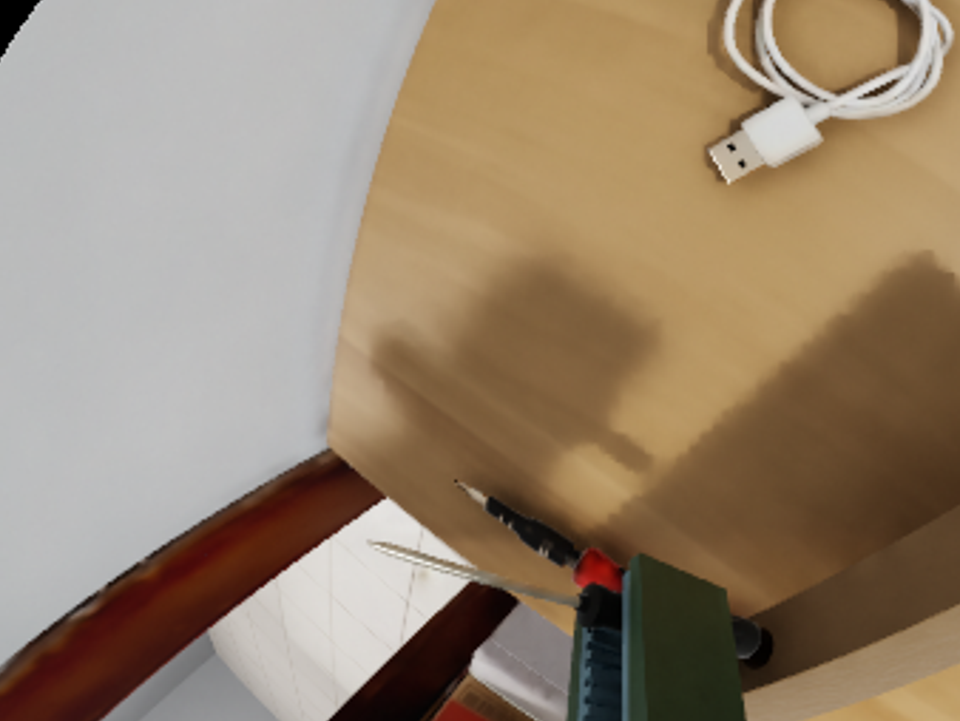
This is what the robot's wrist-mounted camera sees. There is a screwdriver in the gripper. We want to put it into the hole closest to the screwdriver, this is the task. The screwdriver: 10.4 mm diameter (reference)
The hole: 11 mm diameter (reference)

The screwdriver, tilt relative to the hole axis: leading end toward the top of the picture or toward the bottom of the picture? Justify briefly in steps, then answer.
Leading end at (749, 639)
50 mm back along its center line: (577, 602)
If it were straight, that would be at (578, 578)
The difference has a component of 22.8 px toward the bottom of the picture
At about 4.98 px/mm, that's 22.8 / 4.98 = 4.6 mm
Its tail end leans asin(4.6 / 50) = 5° that way, so its leading end points toward the top of the picture
=> up
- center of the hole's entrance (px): (757, 648)
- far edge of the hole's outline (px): (743, 643)
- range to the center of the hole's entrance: 14.1 cm
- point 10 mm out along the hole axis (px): (729, 640)
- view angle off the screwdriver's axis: 43°
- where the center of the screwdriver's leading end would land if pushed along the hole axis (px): (758, 641)
